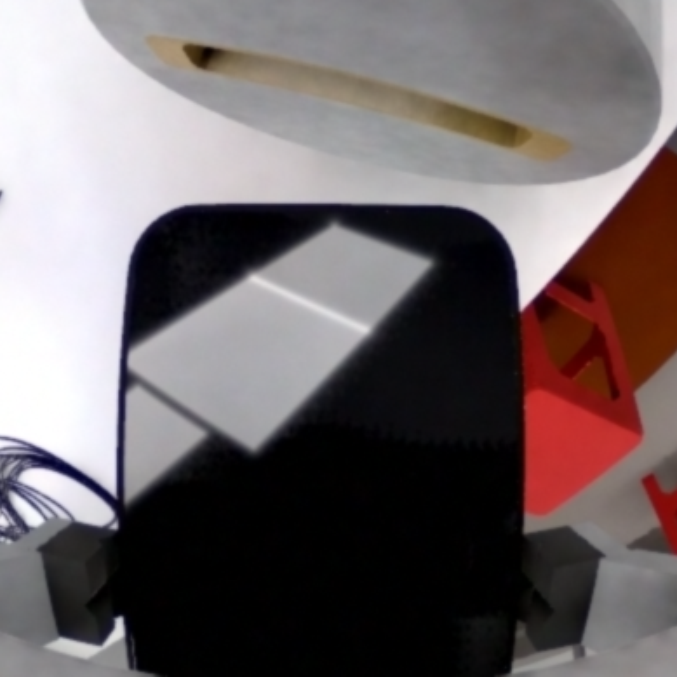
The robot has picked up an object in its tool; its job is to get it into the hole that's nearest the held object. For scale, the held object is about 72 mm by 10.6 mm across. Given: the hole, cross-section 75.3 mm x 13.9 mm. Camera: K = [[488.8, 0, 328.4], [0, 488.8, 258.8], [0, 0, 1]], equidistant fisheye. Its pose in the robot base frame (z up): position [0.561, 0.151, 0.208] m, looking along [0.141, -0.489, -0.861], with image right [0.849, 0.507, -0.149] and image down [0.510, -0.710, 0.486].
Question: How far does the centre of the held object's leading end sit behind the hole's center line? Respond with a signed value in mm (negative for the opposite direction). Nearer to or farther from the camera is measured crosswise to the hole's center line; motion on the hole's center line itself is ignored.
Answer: -3.7
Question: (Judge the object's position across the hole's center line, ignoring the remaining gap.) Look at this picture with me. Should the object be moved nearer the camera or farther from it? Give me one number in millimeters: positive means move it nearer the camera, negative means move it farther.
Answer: -3.7 mm
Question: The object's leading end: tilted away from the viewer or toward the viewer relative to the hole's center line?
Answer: Away
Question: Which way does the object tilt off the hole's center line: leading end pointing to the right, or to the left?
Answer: Left
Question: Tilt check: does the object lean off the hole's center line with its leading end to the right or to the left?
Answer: Left
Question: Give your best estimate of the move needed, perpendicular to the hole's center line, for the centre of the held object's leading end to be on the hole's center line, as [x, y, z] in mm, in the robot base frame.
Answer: [0.1, -2.1, -3.1]
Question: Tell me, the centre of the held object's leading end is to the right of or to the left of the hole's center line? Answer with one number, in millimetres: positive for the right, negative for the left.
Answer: 0.3
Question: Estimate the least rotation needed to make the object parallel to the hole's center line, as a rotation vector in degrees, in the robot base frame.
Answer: [16, -3, -12]
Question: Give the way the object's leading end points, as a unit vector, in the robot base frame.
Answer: [-0.45, 0.55, -0.71]
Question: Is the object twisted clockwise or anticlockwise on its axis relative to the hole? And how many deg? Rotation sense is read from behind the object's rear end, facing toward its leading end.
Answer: Anticlockwise, 0.5°
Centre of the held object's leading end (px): (322, 208)
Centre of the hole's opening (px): (354, 90)
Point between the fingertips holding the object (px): (319, 575)
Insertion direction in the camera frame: [0.26, -0.96, 0.04]
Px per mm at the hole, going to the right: 4.9
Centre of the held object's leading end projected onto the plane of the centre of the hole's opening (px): (357, 84)
